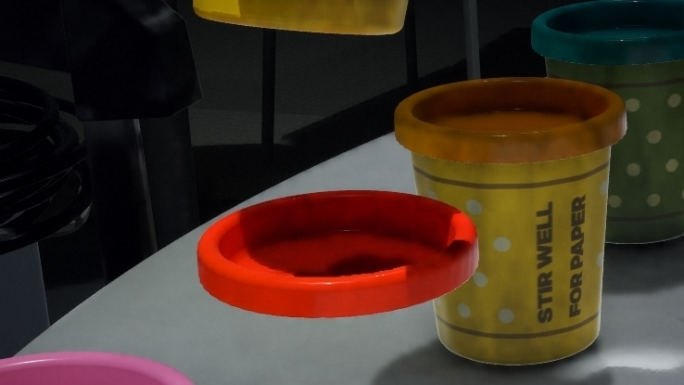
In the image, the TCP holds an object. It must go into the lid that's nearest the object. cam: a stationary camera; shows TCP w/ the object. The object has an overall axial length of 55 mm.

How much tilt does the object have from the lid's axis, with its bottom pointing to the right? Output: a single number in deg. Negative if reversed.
-10
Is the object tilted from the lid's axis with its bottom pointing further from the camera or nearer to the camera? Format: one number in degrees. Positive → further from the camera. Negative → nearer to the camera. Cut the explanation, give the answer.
-9
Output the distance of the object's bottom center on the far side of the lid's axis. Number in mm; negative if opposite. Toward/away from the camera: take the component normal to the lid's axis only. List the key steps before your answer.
Bottom at [297, 25], lid at [337, 233]
Gap along the axis ≈ 37.8 mm
Pushed straight in, it lands at [313, 227]
Its miss has a component of 8.0 px further from the camera
Scale that way ≈ 1.79 px/mm
Offset = 8.0 / 1.79 = 4.5 mm
=> +4.5
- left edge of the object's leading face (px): [191, 15]
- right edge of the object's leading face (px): [402, 35]
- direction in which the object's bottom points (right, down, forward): [-0.10, 0.98, 0.18]
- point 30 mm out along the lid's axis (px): [325, 73]
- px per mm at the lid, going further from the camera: 1.8
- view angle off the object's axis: 87 degrees
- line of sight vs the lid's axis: 71 degrees
